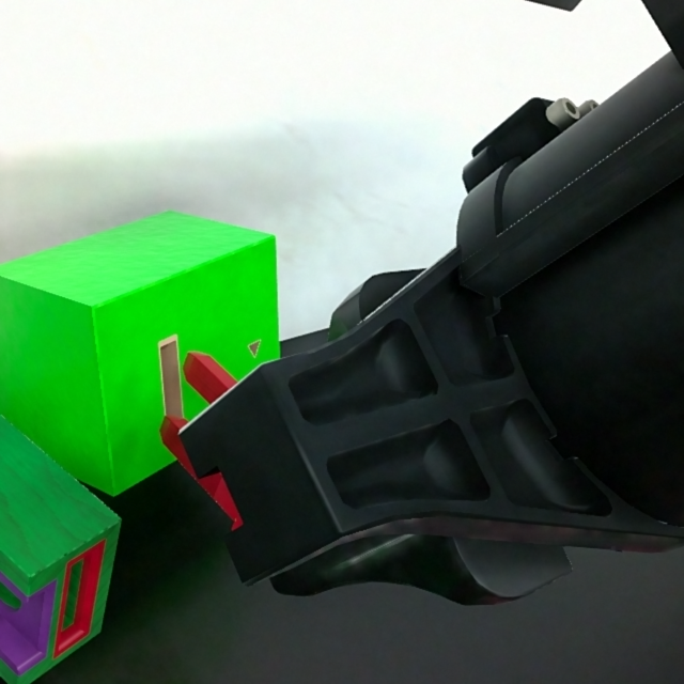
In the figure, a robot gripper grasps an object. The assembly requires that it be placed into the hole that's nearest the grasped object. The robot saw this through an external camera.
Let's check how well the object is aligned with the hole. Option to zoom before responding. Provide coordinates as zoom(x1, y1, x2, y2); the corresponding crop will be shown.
zoom(50, 290, 260, 500)
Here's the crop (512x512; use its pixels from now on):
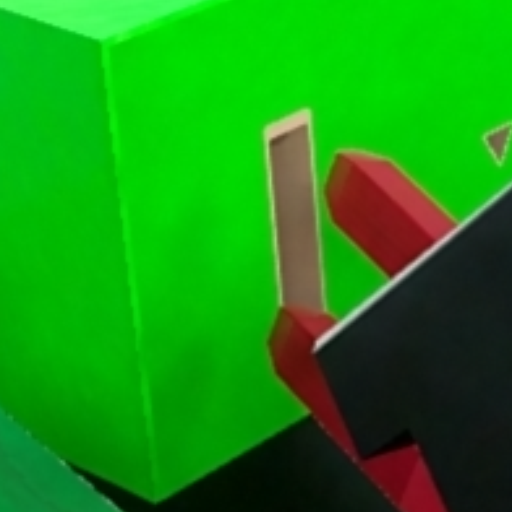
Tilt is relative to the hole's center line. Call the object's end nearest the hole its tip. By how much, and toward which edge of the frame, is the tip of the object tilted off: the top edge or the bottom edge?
19° toward the top edge
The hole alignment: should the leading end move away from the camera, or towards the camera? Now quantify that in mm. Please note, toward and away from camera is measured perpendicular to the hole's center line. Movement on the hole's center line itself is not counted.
11.0 mm away
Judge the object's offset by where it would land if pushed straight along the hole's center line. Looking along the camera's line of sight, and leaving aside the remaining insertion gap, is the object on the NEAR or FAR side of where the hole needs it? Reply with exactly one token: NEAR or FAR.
NEAR
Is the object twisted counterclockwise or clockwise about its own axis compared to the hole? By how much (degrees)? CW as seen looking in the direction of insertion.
14 degrees clockwise
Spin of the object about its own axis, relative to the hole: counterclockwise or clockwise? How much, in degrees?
14 degrees clockwise
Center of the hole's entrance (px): [297, 244]
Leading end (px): [309, 246]
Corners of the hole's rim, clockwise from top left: [268, 140], [308, 121], [325, 341], [287, 363]
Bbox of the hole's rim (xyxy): [268, 121, 325, 363]
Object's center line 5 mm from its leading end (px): [337, 275]
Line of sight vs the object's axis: 52 degrees
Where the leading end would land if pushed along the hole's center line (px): [232, 217]
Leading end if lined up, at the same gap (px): [374, 272]
